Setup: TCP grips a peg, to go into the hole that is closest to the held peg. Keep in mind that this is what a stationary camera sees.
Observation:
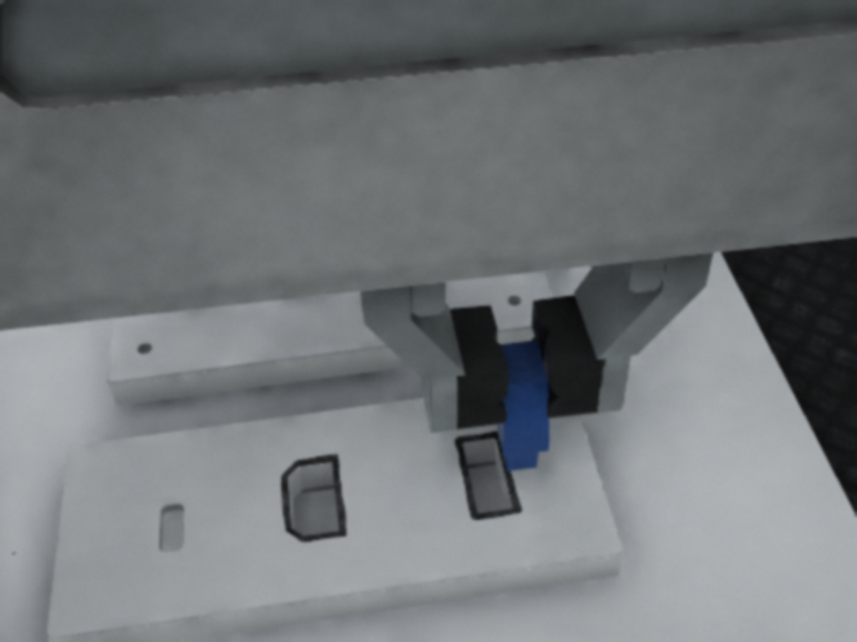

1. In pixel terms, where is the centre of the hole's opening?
(486, 474)
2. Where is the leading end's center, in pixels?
(513, 431)
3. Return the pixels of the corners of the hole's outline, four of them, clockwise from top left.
(461, 441), (496, 436), (513, 508), (477, 513)
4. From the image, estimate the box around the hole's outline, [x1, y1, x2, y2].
[461, 436, 513, 513]
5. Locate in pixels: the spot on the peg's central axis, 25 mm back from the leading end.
(520, 363)
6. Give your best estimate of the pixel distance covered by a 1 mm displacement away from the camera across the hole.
3.8
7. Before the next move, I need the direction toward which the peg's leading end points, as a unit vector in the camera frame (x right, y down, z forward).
[0.01, 0.60, 0.80]
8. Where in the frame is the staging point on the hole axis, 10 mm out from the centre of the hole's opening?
(486, 444)
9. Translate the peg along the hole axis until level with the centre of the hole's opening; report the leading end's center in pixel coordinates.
(512, 458)
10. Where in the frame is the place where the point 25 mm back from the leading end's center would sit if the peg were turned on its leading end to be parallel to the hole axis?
(515, 349)
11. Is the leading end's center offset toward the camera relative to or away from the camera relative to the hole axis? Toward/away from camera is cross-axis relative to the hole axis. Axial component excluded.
away
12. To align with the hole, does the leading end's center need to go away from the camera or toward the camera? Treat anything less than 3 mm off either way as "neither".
toward
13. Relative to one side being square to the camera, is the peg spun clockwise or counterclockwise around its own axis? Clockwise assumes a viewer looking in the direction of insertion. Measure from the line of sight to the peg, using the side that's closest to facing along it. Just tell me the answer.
counterclockwise
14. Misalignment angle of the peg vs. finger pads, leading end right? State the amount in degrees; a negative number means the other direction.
1
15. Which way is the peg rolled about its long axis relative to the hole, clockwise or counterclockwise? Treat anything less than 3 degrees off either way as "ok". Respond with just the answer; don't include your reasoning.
ok
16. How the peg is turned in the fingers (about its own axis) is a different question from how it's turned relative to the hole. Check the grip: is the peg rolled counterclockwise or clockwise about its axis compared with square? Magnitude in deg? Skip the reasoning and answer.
0 degrees
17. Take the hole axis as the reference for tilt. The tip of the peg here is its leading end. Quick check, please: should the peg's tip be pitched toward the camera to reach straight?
Yes
